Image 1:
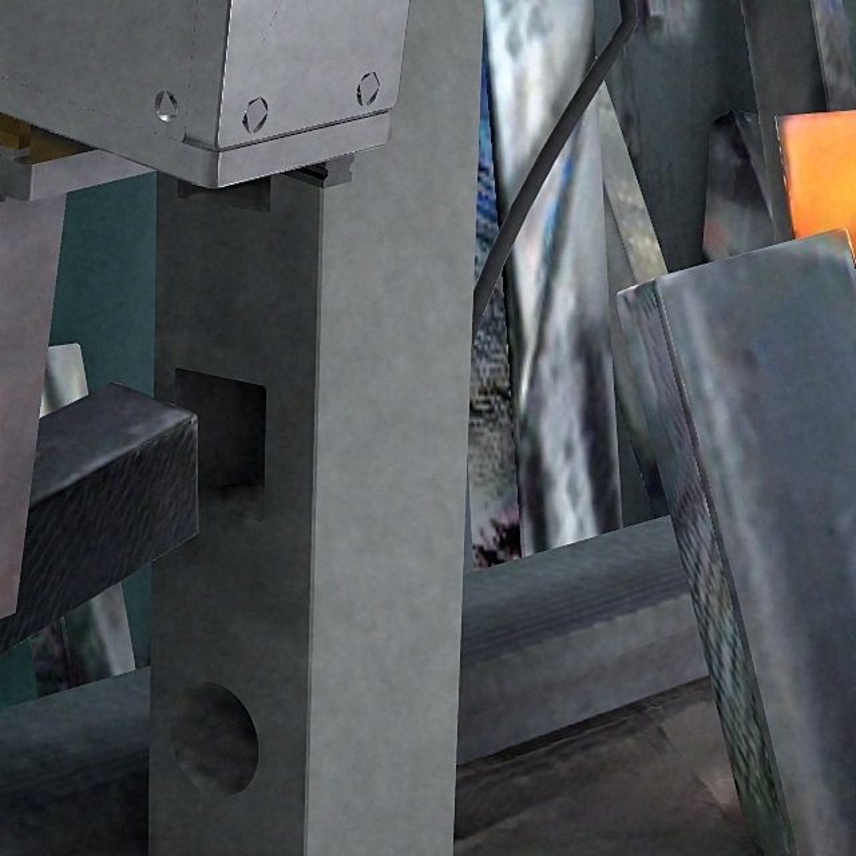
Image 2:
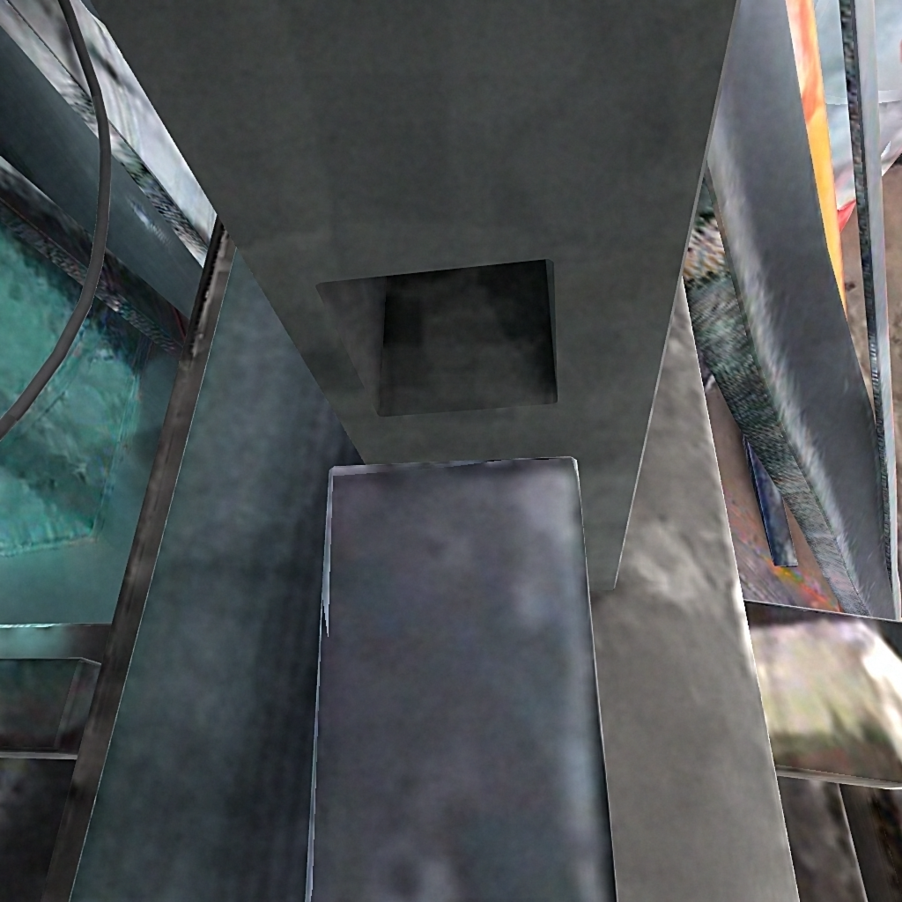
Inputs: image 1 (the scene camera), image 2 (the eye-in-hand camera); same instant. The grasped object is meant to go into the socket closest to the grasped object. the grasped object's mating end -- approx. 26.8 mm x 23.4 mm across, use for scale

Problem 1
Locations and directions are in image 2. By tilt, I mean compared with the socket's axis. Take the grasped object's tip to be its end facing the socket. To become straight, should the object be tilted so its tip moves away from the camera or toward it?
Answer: It should be tilted so its tip moves away from the camera.
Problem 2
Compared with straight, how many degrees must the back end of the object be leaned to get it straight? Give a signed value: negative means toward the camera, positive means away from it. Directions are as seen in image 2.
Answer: -13°
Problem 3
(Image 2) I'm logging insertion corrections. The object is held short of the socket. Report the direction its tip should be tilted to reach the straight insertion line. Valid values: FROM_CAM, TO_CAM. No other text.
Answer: FROM_CAM
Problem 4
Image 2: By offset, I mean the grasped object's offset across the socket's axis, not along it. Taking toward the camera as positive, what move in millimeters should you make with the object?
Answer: -0.7 mm
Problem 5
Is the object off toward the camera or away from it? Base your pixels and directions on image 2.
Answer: toward
